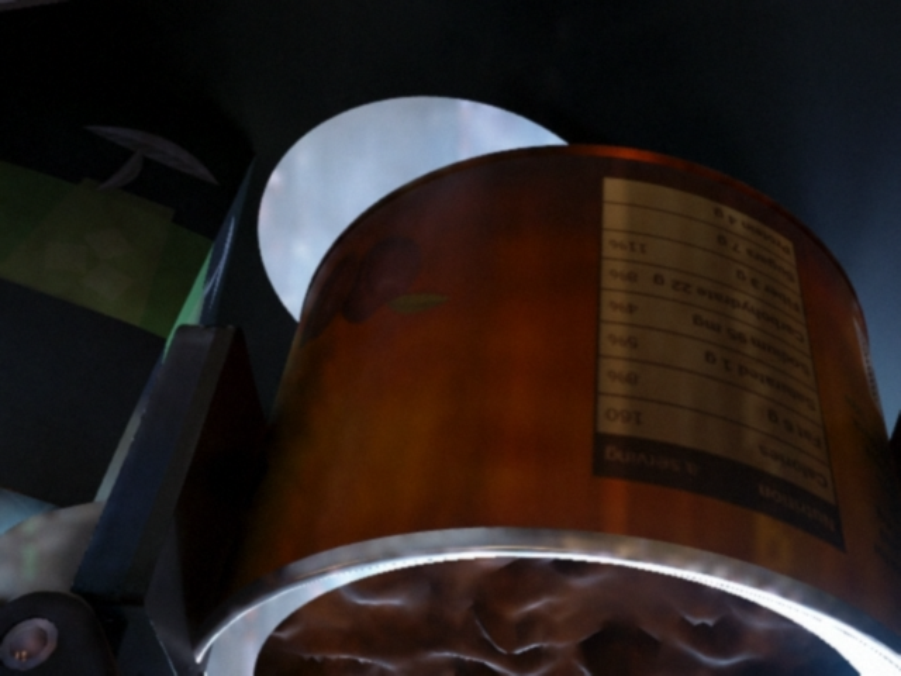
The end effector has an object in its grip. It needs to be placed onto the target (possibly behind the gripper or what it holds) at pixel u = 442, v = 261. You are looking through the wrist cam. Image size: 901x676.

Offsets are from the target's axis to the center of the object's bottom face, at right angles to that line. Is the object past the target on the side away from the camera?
No

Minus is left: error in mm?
24.8 mm

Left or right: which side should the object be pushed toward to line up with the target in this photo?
left

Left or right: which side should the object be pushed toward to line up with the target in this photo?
left
